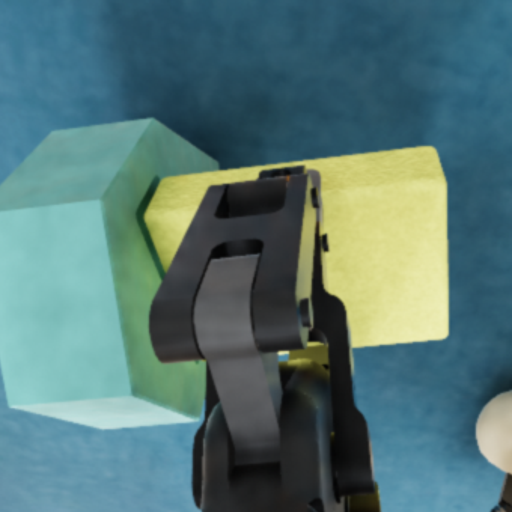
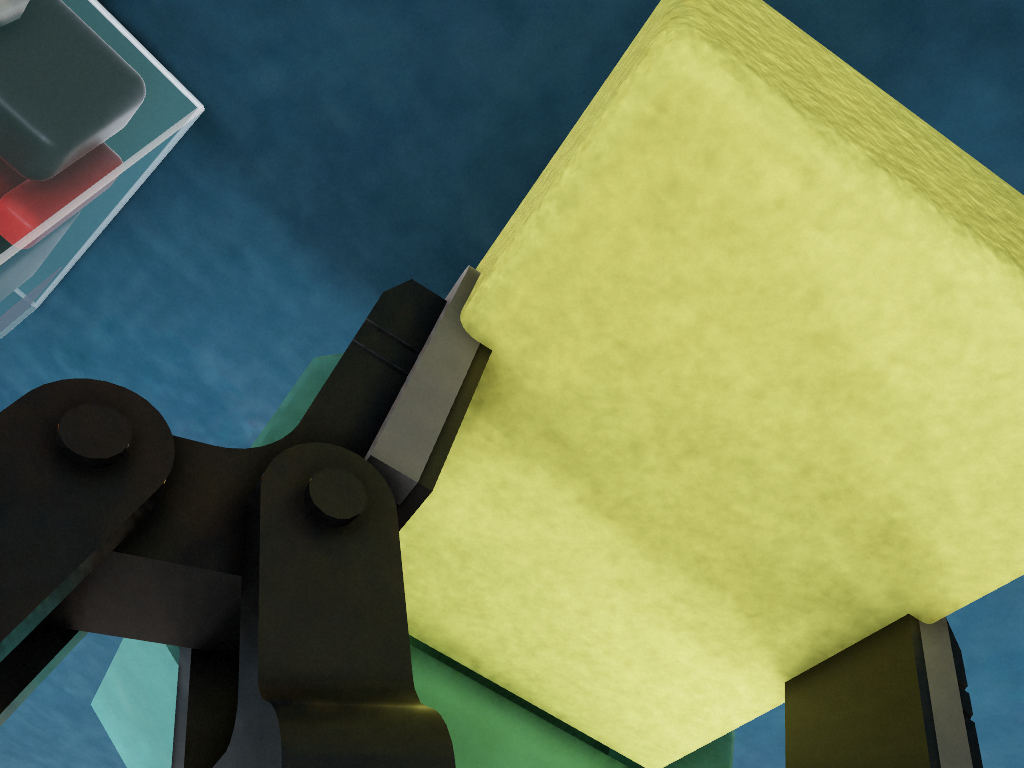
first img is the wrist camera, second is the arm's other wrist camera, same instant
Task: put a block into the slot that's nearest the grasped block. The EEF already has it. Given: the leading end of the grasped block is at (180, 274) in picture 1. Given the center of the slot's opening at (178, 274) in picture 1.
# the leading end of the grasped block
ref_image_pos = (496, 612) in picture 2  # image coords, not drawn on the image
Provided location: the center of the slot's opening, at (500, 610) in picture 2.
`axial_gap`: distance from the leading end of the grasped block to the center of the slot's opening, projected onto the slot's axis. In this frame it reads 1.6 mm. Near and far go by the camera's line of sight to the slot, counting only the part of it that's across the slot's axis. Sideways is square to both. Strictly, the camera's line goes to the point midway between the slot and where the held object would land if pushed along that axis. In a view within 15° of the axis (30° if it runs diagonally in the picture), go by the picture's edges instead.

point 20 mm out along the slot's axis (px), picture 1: (229, 268)
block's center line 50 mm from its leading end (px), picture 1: (312, 260)
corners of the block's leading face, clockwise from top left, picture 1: (159, 176), (210, 318), (199, 363), (139, 215)
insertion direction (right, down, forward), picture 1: [-0.99, 0.10, 0.09]
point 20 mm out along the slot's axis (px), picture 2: (560, 555)
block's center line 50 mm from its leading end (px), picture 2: (675, 451)
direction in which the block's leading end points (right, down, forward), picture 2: [-0.49, 0.59, 0.64]
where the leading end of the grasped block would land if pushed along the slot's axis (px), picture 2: (491, 616)
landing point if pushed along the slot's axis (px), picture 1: (176, 275)

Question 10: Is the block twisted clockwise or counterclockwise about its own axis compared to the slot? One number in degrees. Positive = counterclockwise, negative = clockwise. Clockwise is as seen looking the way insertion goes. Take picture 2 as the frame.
0.2

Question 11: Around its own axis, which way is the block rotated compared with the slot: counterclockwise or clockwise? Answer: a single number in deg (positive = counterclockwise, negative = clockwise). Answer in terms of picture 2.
0.2

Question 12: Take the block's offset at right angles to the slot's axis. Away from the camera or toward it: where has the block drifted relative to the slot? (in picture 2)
Toward it

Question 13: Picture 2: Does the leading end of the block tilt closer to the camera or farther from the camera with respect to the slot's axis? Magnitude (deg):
closer, 0.6°
